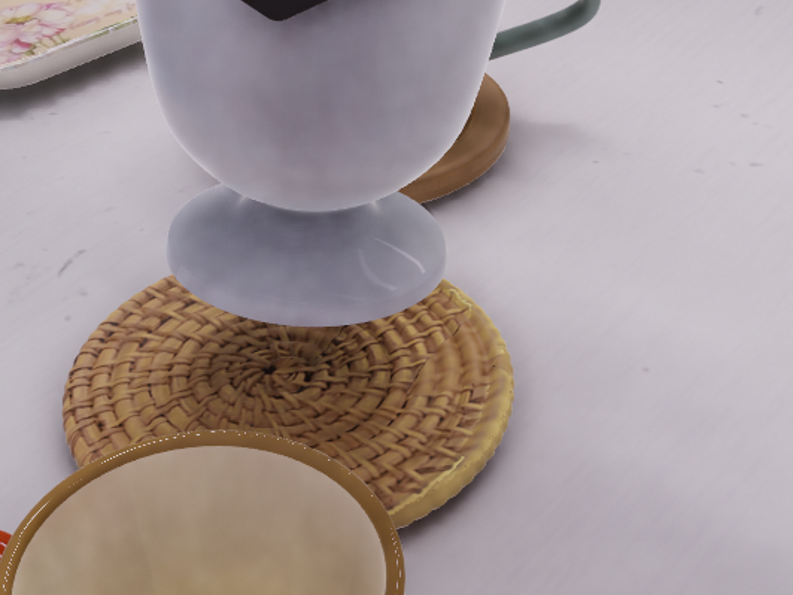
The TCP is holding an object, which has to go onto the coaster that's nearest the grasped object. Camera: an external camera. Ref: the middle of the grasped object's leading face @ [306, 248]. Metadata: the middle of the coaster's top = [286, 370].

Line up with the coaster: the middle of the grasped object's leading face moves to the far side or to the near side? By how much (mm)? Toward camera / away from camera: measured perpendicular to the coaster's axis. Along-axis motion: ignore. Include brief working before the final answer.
Lower end at [306, 248], coaster at [286, 370]
Gap along the axis ≈ 31.4 mm
Pushed straight on, it lands at [314, 352]
Its miss has a component of 15.6 px to the far side
Scale that way ≈ 2.63 px/mm
Offset = 15.6 / 2.63 = 5.9 mm
Final answer: 5.9 mm to the near side

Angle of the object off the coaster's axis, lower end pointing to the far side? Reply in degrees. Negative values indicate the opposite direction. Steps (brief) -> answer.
If it were straight, the object would be seen about 55° from end-on
It's seen about 60° from end-on
Its top leans 60 - 55 = 5° to the far side, so its lower end points to the near side
Final answer: -5

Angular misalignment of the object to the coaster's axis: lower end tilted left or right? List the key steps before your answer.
Lower end at [306, 248]
50 mm back along its center line: [315, 45]
If it were straight, that would be at [291, 54]
The difference has a component of 25.3 px right
At about 4.73 px/mm, that's 25.3 / 4.73 = 5.3 mm
Its top leans asin(5.3 / 50) = 6° that way, so its lower end points left
Final answer: Left

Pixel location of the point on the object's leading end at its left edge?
[164, 247]

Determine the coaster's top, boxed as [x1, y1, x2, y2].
[66, 243, 509, 537]
